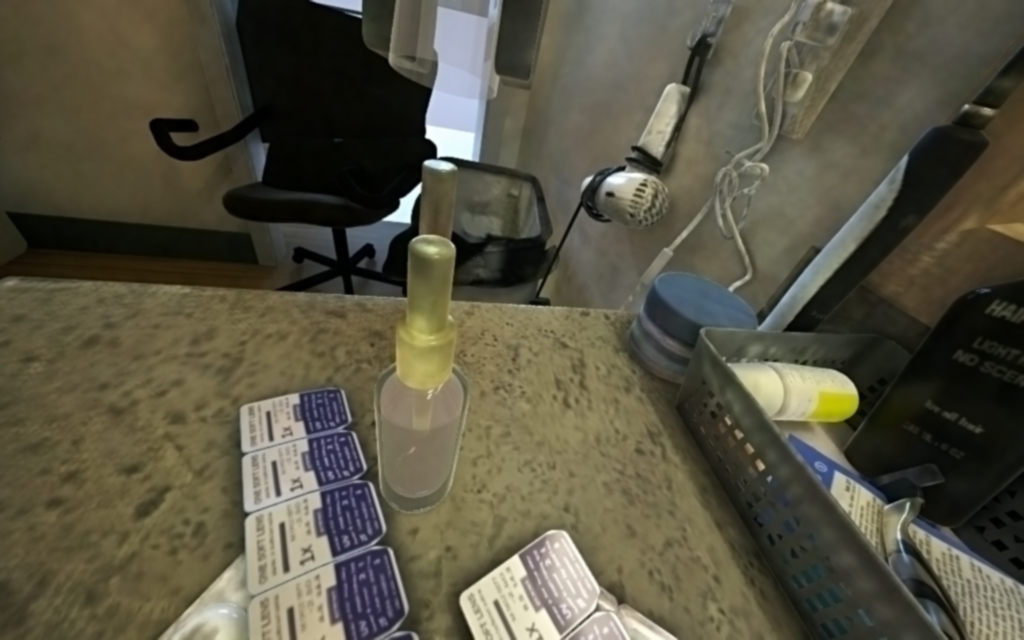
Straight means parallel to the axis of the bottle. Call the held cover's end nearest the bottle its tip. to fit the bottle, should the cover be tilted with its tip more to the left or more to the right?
right
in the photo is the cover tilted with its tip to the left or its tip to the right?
left
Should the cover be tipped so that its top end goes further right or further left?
left
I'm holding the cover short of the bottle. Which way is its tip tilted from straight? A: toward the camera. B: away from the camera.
A
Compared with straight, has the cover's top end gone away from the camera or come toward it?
Away
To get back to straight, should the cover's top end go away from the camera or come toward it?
Toward
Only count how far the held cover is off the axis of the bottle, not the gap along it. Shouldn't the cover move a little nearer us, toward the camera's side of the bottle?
Yes
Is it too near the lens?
No
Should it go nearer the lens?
Yes
